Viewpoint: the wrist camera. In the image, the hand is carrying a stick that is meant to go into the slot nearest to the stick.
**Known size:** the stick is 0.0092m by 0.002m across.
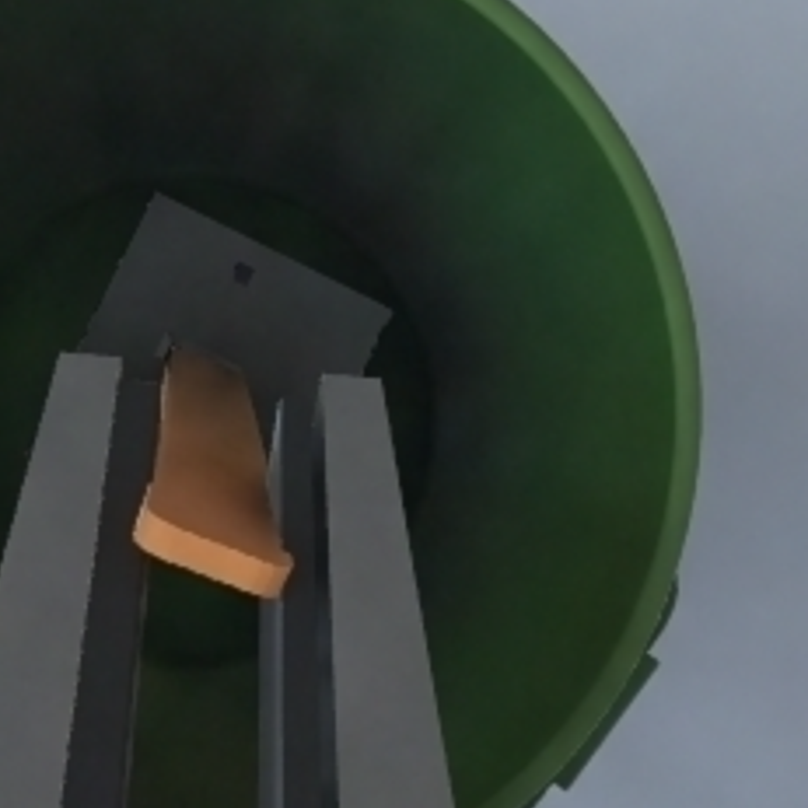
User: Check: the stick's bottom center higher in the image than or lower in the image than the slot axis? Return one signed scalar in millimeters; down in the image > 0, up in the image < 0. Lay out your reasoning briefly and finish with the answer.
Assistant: Bottom at (205,367), slot at (199,361)
Gap along the axis ≈ 2.1 mm
Pushed straight in, it lands at (205,368)
Its miss has a component of 6.8 px down in the image
Scale that way ≈ 8.17 px/mm
Offset = 6.8 / 8.17 = 0.8 mm
Answer: 0.8
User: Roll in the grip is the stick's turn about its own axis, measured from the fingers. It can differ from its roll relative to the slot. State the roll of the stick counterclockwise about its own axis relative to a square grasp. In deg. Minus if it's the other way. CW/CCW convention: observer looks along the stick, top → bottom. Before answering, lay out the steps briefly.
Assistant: Across its bottom, its midline runs from (171,353) to (240,381)
Square in the fingers, that would run from (168,364) to (243,370)
So it's rolled about 18° clockwise
Answer: -18
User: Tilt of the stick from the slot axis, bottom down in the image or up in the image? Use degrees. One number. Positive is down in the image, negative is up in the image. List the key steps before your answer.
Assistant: Bottom at (205,367)
50 mm back along its center line: (210,462)
If it were straight, that would be at (210,330)
The difference has a component of 131.6 px down in the image
At about 13.07 px/mm, that's 131.6 / 13.07 = 10.1 mm
Its top leans asin(10.1 / 50) = 12° that way, so its bottom points up in the image
Answer: -12
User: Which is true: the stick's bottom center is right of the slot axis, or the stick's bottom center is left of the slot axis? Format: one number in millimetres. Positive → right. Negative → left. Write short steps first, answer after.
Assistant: Bottom at (205,367), slot at (199,361)
Gap along the axis ≈ 2.1 mm
Pushed straight in, it lands at (205,368)
Its miss has a component of 6.8 px right
Scale that way ≈ 8.15 px/mm
Offset = 6.8 / 8.15 = 0.8 mm
Answer: 0.8
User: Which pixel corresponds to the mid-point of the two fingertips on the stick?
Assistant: (214,441)
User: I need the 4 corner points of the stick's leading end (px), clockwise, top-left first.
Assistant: (174,345), (243,374), (237,389), (168,360)
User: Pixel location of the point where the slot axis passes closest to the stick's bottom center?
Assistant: (199,360)
